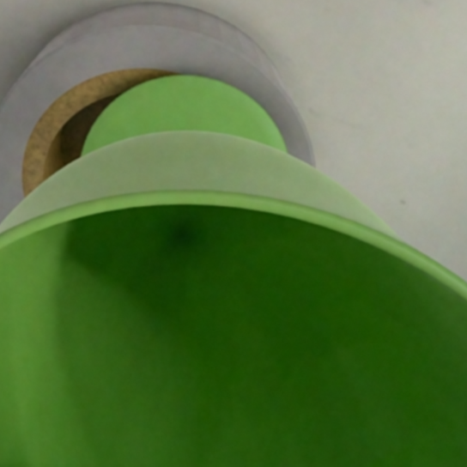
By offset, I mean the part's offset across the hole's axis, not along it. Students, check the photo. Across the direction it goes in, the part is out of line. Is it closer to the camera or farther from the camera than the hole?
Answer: Closer
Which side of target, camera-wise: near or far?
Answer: Near.
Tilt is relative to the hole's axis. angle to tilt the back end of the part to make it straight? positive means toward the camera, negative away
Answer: -12°
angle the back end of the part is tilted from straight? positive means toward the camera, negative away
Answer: +12°
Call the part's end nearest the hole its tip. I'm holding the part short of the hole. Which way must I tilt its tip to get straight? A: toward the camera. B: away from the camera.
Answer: A
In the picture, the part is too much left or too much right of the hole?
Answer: Too much right
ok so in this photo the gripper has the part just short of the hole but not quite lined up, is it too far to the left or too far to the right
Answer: too far to the right
